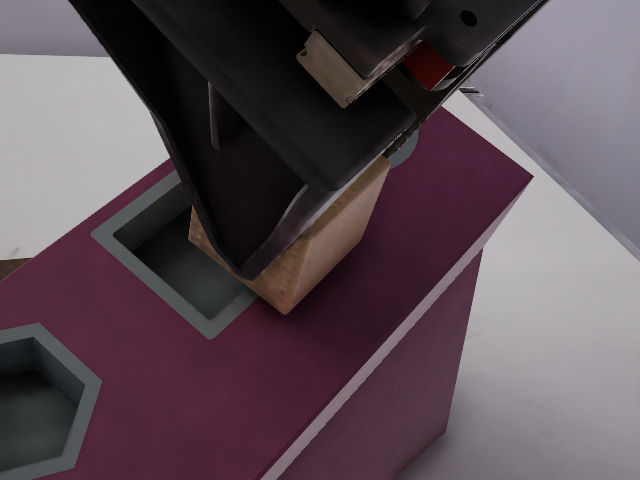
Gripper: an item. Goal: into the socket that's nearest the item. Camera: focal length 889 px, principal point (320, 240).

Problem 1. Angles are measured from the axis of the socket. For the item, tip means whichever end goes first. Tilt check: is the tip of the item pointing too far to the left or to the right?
right
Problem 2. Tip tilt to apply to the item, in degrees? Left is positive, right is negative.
+3°
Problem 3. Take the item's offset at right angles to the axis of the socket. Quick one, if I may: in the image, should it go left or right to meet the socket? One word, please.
left
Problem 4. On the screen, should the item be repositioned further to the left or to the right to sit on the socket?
It should be repositioned further to the left.
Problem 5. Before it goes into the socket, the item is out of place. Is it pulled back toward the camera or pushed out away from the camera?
Pushed out
